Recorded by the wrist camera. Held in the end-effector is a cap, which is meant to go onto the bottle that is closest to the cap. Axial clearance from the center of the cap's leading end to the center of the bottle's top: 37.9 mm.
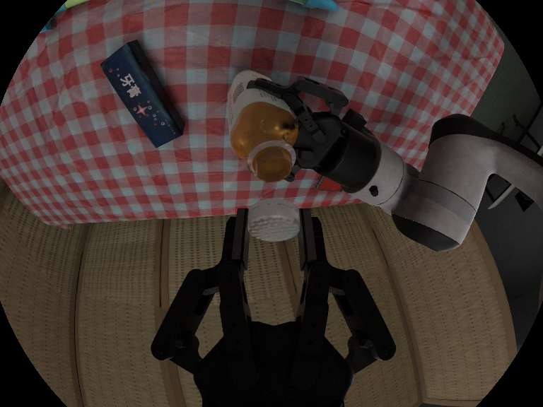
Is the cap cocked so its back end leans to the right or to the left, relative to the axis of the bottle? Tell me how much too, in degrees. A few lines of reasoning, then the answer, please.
Leading end at (273, 213)
10 mm back along its center line: (273, 226)
If it were straight, that would be at (276, 226)
The difference has a component of 2.8 px to the left
At about 1.49 px/mm, that's 2.8 / 1.49 = 1.9 mm
Its back end leans asin(1.9 / 10) = 11° that way, so its leading end points to the right
Final answer: 11° left

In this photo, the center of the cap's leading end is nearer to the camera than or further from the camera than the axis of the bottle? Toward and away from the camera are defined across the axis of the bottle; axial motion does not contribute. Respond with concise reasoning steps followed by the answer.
Leading end at (273, 213), bottle at (274, 170)
Gap along the axis ≈ 37.9 mm
Pushed straight on, it lands at (264, 175)
Its miss has a component of 1.8 px further from the camera
Scale that way ≈ 0.85 px/mm
Offset = 1.8 / 0.85 = 2.1 mm
Final answer: Further

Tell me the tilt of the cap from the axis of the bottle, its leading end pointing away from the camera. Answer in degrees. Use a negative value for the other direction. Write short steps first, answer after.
Leading end at (273, 213)
10 mm back along its center line: (273, 226)
If it were straight, that would be at (276, 226)
The difference has a component of 0.4 px nearer to the camera
At about 0.7 px/mm, that's 0.4 / 0.7 = 0.6 mm
Its back end leans asin(0.6 / 10) = 3° that way, so its leading end points further from the camera
Final answer: 3
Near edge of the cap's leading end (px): (269, 198)
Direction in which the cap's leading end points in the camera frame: [0.00, -0.80, 0.59]
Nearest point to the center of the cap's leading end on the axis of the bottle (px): (285, 209)
